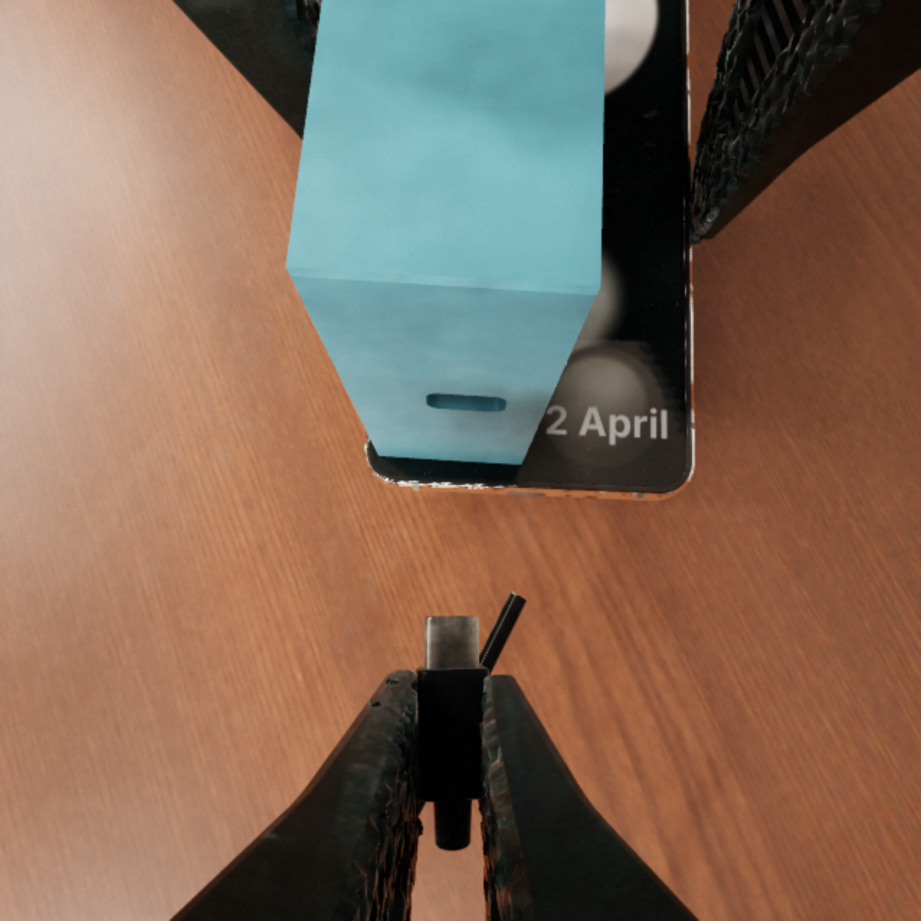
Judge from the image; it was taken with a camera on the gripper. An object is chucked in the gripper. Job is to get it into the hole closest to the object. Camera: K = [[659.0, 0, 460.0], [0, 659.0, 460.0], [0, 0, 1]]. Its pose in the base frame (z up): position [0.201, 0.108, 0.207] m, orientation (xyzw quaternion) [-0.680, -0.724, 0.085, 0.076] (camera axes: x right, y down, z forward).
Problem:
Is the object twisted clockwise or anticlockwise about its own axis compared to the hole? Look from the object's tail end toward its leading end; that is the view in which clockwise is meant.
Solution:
clockwise

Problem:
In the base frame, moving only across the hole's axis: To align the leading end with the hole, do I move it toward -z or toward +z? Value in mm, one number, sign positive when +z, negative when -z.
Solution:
4.4

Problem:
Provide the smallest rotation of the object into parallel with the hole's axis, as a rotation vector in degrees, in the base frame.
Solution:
[0, -1, -4]

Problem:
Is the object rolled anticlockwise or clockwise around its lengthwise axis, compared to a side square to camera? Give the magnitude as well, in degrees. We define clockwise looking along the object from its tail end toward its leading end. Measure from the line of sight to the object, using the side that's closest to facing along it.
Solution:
clockwise, 8°

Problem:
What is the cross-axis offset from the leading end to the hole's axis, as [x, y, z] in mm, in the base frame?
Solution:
[0.0, 0.2, 4.4]

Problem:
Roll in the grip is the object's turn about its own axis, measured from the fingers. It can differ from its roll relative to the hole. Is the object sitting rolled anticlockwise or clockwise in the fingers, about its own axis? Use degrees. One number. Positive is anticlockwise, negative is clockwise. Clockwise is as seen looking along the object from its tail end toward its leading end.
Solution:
-10

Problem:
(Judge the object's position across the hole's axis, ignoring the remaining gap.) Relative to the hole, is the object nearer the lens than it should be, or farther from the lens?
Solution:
Farther

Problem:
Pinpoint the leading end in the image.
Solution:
(451, 616)

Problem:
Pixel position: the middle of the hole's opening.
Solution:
(466, 403)

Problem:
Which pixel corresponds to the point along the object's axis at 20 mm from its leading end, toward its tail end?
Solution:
(452, 757)

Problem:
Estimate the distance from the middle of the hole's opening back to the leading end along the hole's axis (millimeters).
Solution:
32.4 mm

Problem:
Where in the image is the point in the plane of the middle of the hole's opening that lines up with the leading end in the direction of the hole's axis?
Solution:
(464, 411)

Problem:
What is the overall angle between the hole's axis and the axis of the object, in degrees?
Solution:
4°
